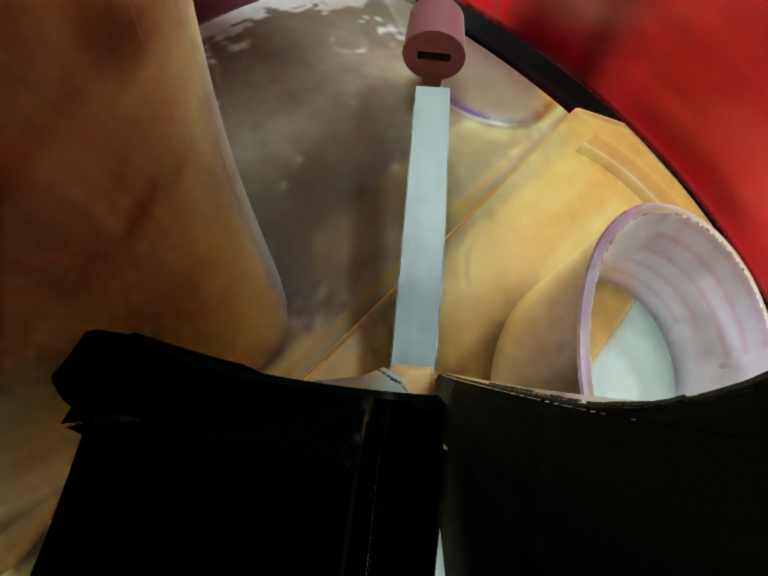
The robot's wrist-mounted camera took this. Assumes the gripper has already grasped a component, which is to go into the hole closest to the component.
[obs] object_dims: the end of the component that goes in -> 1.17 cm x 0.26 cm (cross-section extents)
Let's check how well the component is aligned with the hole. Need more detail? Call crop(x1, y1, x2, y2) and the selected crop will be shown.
crop(320, 30, 510, 220)
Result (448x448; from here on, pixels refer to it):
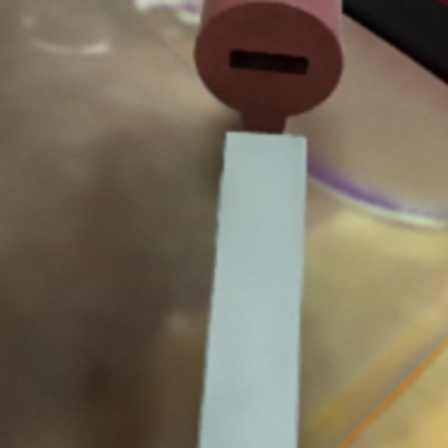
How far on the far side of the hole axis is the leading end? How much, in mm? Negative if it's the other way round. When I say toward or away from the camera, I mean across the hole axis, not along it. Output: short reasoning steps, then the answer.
Leading end at (264, 138), hole at (268, 62)
Gap along the axis ≈ 24.6 mm
Pushed straight in, it lands at (271, 52)
Its miss has a component of 10.5 px nearer to the camera
Scale that way ≈ 4.88 px/mm
Offset = 10.5 / 4.88 = 2.2 mm
=> -2.2
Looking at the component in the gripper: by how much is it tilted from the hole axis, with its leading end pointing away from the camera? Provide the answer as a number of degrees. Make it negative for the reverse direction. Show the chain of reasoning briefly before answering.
If it were straight, the component would be seen about 37° from end-on
It's seen about 47° from end-on
Its rear end leans 47 - 37 = 10° further from the camera, so its leading end points nearer to the camera
=> -10
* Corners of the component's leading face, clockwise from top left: (223, 129), (306, 134), (305, 146), (224, 141)
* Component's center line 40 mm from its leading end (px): (250, 378)
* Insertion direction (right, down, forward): [0.13, -0.93, 0.35]
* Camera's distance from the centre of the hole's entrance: 15.1 cm
